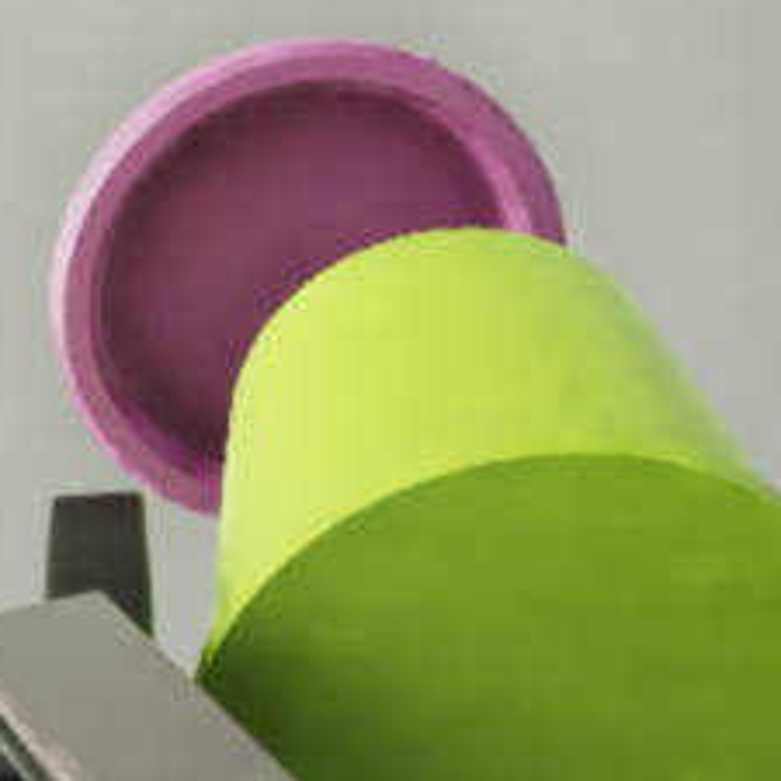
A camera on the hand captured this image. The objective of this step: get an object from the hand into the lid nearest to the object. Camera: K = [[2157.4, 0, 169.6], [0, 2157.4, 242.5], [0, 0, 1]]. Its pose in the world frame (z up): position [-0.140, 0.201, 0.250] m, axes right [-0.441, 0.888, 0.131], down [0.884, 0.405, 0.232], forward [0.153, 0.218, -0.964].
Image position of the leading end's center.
(447, 409)

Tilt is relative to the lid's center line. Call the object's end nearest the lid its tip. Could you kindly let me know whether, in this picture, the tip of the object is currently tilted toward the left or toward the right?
The tip is tilted toward the right.

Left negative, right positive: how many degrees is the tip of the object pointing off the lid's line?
4°

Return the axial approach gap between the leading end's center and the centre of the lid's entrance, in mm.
24 mm

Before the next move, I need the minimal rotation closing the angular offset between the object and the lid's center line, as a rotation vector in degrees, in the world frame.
[1, -11, 0]

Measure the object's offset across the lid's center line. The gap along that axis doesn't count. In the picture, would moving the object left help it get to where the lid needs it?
Yes

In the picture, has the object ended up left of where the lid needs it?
No

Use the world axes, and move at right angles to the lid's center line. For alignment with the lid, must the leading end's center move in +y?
No

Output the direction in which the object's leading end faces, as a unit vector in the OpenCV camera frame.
[-0.06, -0.40, 0.91]

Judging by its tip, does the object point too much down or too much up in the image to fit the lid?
up

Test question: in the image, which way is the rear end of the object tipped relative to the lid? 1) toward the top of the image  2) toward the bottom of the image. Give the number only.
2

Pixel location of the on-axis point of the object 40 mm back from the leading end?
(547, 682)

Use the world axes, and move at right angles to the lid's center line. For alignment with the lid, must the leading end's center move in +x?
No

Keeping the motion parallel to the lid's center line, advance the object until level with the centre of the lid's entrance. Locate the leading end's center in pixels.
(384, 333)

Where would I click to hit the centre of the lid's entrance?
(313, 291)

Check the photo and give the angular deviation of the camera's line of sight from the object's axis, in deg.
30°

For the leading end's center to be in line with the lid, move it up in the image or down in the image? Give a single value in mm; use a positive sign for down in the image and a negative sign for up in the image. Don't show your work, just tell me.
-4

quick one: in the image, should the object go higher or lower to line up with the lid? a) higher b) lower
a

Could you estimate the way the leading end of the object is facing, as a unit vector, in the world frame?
[-0.19, -0.01, -0.98]

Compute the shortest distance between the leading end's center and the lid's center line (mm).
8 mm
